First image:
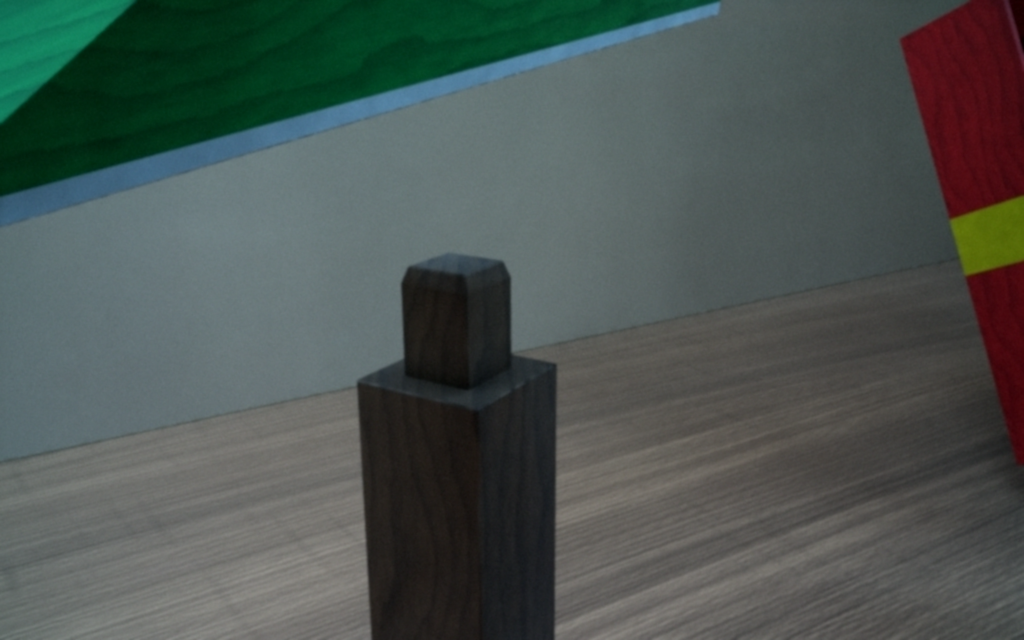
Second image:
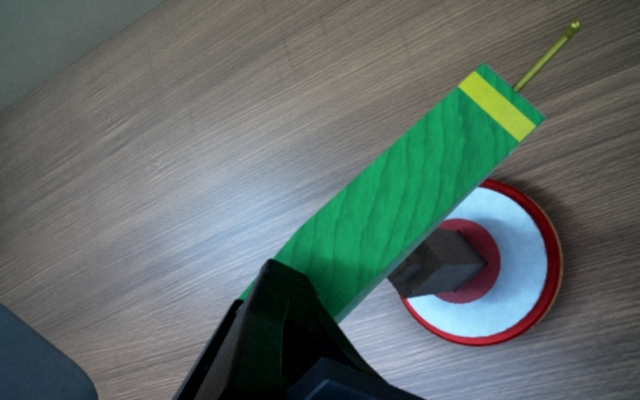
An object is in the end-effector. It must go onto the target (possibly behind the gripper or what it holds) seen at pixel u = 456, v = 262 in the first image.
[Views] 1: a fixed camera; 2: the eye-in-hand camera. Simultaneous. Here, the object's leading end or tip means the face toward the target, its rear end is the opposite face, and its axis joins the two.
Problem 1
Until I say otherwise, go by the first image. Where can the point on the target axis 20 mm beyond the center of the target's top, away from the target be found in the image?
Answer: [453, 147]

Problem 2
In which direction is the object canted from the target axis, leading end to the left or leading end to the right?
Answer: Left

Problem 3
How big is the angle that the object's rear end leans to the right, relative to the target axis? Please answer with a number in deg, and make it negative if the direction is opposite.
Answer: 6

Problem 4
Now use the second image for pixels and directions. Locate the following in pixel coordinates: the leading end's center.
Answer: [352, 262]

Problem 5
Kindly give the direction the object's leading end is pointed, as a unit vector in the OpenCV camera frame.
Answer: [0.43, -0.12, 0.90]

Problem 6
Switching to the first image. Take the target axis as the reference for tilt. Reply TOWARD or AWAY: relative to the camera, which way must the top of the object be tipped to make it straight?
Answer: AWAY

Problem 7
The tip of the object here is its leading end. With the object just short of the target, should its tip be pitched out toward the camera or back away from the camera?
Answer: Out toward the camera

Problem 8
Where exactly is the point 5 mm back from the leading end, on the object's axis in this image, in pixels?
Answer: [445, 26]

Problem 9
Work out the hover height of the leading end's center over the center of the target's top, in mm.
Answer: 34.5

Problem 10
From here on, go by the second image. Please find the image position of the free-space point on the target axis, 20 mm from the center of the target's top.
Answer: [371, 261]

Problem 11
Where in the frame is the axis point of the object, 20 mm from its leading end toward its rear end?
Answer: [331, 274]

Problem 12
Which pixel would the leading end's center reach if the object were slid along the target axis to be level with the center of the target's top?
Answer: [386, 262]

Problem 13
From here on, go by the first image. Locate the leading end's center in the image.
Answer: [442, 57]

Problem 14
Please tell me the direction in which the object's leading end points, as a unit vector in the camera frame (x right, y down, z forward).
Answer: [-0.12, 0.87, 0.47]

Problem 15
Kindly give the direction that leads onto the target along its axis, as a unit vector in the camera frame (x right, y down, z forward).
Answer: [0.00, 0.96, 0.30]

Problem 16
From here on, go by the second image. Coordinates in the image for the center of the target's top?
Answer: [389, 261]

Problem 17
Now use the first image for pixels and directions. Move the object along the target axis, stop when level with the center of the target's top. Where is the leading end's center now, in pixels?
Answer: [447, 264]

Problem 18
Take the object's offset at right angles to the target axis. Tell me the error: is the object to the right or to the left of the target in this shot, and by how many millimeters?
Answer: To the left, 1.5 millimeters

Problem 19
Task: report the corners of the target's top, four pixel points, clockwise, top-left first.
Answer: [405, 265], [449, 251], [505, 260], [463, 275]
